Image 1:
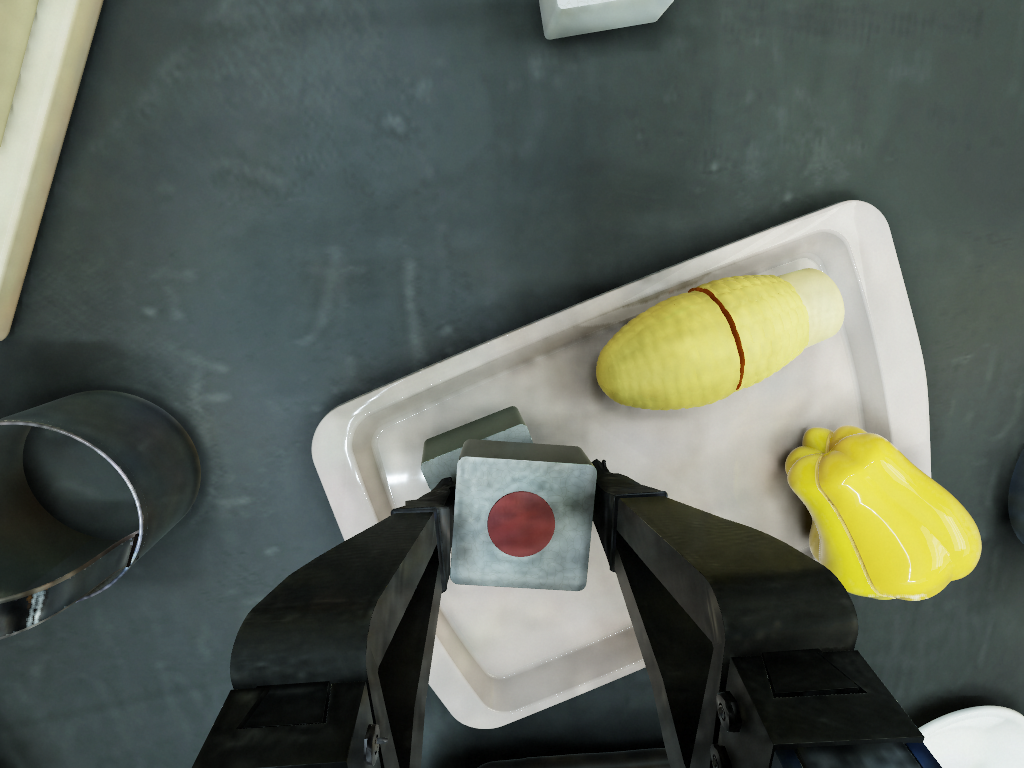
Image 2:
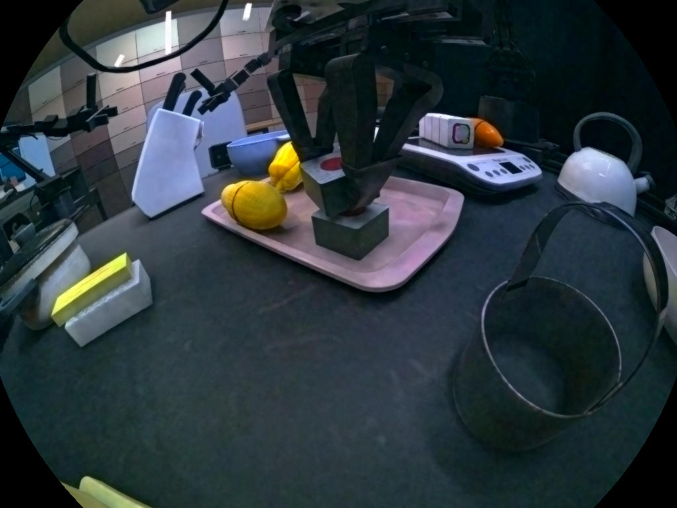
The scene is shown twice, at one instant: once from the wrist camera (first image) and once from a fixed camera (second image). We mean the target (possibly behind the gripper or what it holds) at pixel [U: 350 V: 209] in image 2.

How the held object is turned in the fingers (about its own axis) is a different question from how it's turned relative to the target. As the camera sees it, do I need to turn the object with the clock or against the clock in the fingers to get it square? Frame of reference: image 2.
against
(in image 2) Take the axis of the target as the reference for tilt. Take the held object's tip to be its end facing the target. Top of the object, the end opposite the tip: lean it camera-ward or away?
Away
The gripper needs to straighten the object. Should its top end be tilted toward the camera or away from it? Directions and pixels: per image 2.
away
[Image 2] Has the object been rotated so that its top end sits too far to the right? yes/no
no
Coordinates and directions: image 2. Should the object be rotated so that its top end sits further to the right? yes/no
yes
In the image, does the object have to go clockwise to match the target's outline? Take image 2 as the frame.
No.
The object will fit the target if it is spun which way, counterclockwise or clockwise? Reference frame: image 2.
counterclockwise
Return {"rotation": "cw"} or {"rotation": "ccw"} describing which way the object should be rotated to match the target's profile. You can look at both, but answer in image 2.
{"rotation": "ccw"}
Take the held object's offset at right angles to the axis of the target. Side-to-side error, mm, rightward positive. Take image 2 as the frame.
-5 mm
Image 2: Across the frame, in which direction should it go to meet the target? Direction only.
right
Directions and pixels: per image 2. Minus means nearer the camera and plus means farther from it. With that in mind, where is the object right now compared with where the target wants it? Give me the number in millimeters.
+6 mm
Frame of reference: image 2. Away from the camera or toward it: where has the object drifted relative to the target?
Away from it
